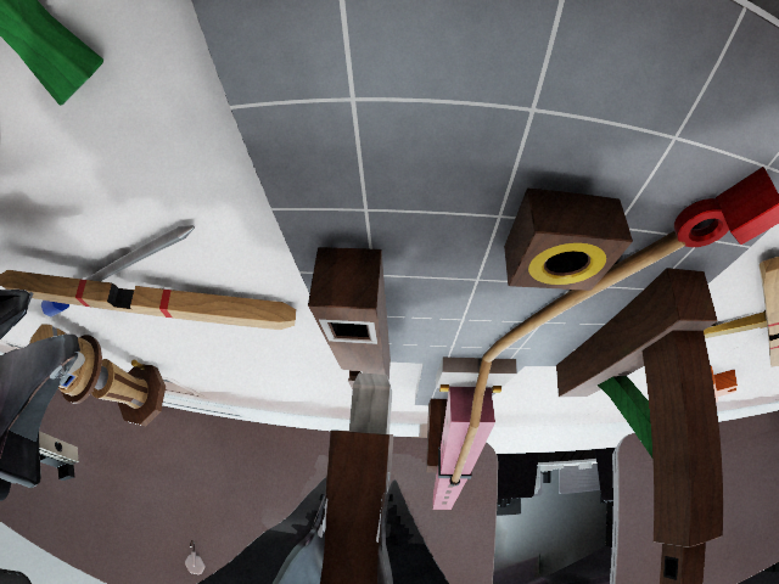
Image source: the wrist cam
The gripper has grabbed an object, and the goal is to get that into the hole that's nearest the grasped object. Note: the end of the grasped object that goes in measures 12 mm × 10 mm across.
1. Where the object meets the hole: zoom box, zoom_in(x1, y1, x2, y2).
zoom_in(230, 290, 500, 560)
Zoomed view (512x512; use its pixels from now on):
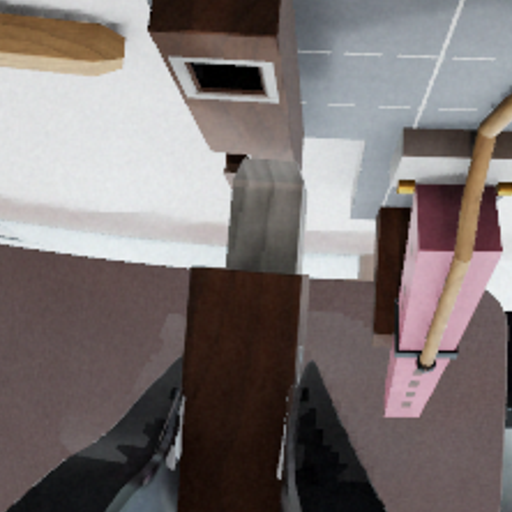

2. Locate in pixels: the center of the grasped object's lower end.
[273, 164]

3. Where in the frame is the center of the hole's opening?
[226, 81]

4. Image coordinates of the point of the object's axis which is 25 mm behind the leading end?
[260, 332]

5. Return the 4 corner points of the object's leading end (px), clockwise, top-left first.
[240, 156], [300, 160], [304, 171], [249, 167]

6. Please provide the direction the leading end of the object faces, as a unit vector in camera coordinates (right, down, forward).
[0.07, -0.93, 0.35]

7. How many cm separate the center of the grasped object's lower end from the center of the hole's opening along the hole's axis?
1.3 cm

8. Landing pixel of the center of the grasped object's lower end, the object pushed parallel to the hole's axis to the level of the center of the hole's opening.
[280, 82]

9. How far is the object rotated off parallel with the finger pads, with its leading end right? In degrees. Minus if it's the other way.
0.0

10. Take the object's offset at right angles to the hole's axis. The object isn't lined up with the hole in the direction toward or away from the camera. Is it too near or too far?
Too near

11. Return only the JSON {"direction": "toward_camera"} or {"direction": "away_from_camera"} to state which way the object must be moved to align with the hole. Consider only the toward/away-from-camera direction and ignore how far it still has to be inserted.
{"direction": "away_from_camera"}

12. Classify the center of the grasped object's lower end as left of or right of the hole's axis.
right

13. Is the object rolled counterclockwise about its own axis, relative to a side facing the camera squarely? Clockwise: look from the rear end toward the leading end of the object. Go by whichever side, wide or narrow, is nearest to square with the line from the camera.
yes

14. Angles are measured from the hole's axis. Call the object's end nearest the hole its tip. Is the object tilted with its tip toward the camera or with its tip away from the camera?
It's tilted 6.0° with its tip toward the camera.

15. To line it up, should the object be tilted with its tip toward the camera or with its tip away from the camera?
Tilt it 6.0° with its tip away from the camera.
